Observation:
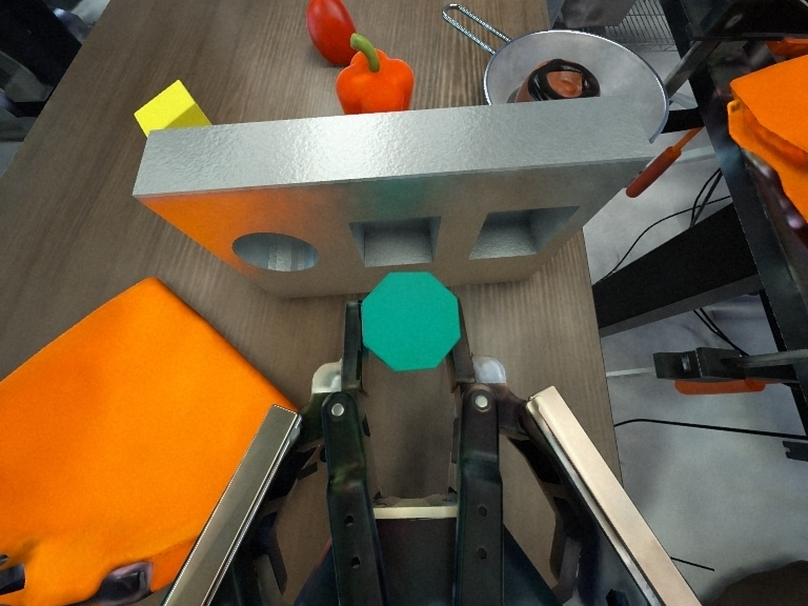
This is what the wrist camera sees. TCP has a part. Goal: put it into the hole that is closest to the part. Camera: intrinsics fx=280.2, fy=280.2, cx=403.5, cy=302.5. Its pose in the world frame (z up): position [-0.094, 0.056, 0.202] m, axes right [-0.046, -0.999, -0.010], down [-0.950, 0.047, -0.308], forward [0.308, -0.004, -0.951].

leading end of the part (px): [400, 282]
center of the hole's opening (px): [397, 245]
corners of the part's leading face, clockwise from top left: [386, 272], [433, 271], [411, 289], [376, 290]
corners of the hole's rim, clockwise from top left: [348, 222], [441, 215], [433, 262], [364, 267]
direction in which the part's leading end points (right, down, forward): [-0.06, -0.99, 0.12]
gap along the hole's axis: 18.7 mm
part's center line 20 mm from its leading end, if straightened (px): [404, 325]
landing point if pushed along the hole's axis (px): [398, 245]
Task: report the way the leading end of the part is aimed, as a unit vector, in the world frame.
[0.98, 0.01, 0.19]
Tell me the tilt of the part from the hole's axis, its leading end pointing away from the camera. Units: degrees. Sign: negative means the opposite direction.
-10.9
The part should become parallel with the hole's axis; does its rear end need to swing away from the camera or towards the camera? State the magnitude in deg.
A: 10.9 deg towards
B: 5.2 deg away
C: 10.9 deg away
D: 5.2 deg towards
A
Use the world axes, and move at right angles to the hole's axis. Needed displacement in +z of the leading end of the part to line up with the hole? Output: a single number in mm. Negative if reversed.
0.3
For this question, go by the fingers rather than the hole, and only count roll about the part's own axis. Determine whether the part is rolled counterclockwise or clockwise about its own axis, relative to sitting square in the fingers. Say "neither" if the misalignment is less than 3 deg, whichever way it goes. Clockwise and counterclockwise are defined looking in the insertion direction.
clockwise
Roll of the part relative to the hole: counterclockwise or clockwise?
clockwise
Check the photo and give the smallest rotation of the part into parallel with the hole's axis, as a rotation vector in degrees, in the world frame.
[0, 11, 1]
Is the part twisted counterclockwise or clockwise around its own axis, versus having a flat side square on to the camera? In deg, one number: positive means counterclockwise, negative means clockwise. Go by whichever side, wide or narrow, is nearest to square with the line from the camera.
-10.2
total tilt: 10.9 deg
